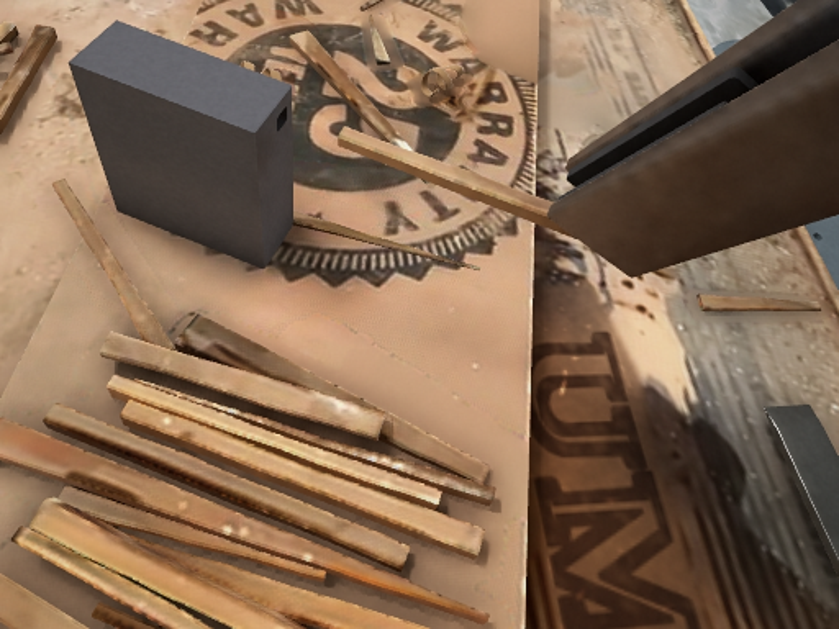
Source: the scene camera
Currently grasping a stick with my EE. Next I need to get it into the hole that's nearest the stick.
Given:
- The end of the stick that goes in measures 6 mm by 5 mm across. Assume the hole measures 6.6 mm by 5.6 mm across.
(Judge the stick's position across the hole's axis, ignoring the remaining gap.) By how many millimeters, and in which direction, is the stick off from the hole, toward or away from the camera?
8.1 mm toward the camera
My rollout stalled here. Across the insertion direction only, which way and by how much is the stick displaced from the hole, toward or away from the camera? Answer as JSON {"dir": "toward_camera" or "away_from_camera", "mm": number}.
{"dir": "toward_camera", "mm": 8.1}
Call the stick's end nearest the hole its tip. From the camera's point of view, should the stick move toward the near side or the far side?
Toward the far side.
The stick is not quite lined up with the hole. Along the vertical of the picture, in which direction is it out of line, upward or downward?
Upward
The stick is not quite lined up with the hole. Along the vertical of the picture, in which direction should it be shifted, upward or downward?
Downward
